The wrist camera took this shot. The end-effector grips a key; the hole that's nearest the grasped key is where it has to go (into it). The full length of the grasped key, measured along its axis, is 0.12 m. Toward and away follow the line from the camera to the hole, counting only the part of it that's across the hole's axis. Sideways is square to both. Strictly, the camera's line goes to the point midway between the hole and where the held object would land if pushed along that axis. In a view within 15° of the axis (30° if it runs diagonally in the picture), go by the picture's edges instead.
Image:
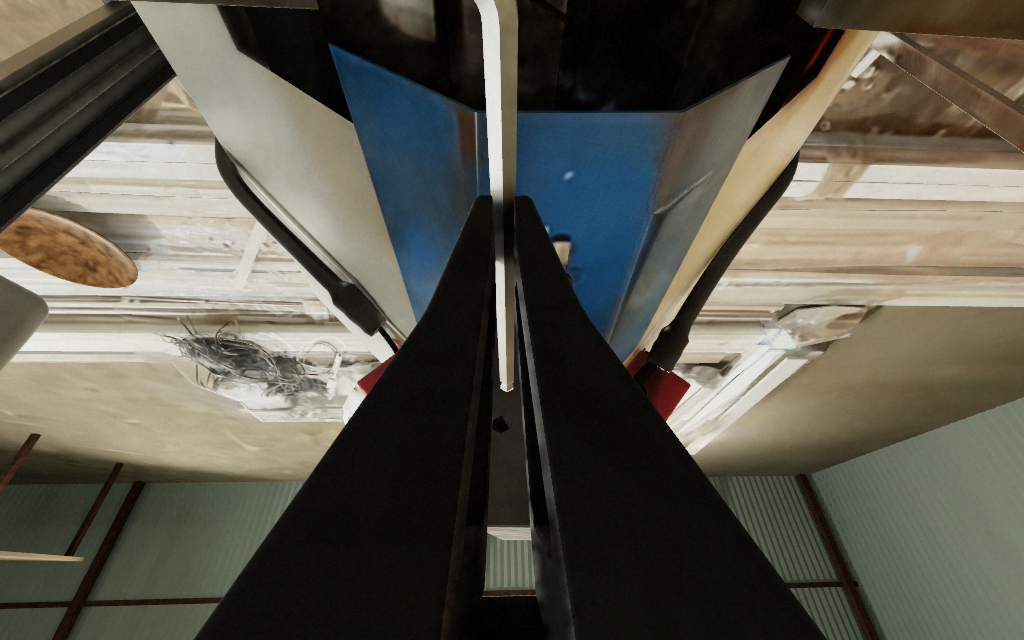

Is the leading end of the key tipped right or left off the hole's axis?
Left
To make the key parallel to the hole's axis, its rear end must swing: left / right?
Left
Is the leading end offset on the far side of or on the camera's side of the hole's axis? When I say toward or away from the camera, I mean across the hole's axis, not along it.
Far side
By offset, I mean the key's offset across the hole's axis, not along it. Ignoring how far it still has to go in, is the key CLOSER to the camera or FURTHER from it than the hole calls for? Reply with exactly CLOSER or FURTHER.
FURTHER
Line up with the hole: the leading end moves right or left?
Left
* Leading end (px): (507, 387)
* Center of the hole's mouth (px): (501, 424)
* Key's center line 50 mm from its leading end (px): (505, 302)
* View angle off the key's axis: 27°
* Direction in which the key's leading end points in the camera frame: [0.00, 0.60, 0.80]
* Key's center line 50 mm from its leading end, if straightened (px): (470, 308)
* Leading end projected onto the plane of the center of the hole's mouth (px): (513, 401)
